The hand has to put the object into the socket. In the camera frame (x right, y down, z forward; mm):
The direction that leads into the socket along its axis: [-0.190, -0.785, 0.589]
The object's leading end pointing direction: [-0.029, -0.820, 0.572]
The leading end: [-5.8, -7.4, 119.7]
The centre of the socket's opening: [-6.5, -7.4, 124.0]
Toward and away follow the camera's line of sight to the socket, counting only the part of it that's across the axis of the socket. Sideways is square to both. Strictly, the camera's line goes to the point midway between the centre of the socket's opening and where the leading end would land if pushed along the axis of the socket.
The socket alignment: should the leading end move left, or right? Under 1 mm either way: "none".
none
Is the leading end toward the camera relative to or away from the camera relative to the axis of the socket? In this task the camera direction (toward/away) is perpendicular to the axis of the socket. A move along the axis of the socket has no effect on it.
toward
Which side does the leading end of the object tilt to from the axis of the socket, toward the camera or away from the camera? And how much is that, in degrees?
toward, 1°
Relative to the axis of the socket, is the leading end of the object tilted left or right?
right
